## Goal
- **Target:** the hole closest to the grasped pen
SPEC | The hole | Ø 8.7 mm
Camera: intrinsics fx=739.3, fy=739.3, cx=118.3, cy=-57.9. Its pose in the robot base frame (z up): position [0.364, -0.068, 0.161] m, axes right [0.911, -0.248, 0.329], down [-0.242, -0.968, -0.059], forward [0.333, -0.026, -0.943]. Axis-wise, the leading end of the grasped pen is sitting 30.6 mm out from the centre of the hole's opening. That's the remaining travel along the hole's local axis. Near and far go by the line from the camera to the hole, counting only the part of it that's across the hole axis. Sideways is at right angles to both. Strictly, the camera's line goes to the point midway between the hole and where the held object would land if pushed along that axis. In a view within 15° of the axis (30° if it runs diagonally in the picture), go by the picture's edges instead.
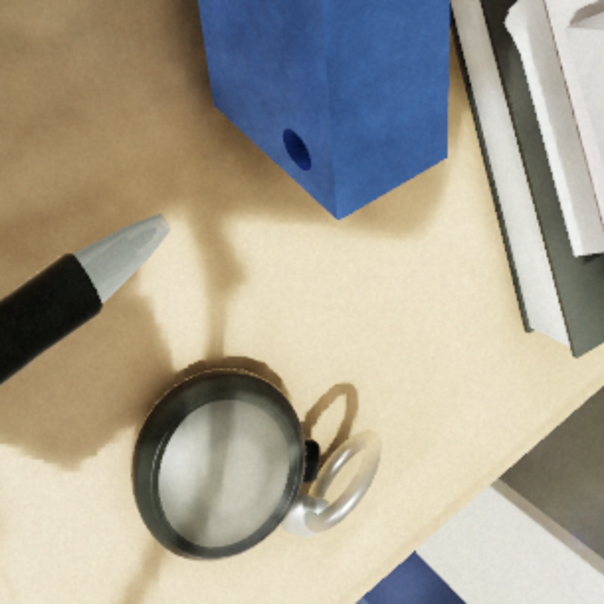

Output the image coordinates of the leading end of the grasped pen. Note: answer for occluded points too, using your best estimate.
[164, 222]

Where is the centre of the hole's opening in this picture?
[296, 149]

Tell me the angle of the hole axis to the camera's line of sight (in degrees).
65 degrees

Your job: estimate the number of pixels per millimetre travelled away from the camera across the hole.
2.2

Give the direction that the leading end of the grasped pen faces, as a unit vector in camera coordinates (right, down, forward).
[0.82, -0.43, 0.39]

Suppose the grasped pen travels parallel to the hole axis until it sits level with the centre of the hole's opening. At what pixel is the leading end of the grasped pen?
[301, 150]

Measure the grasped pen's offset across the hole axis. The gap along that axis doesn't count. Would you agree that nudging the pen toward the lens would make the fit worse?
Yes

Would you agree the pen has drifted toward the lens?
Yes

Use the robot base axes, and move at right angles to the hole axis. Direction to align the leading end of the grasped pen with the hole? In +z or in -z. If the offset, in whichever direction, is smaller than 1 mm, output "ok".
-z

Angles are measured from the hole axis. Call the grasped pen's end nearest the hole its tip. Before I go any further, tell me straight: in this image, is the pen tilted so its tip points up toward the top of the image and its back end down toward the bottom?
Yes

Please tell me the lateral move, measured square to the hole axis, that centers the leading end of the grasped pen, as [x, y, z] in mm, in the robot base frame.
[0.0, -0.2, -1.6]

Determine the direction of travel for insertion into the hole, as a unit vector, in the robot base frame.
[1.00, 0.09, 0.00]

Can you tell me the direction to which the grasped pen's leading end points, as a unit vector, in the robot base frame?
[0.98, 0.20, -0.07]

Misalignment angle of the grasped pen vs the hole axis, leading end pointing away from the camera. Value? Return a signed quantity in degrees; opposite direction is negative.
1

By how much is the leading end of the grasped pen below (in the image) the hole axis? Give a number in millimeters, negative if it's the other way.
0.5

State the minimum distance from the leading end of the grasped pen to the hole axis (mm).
1.6 mm
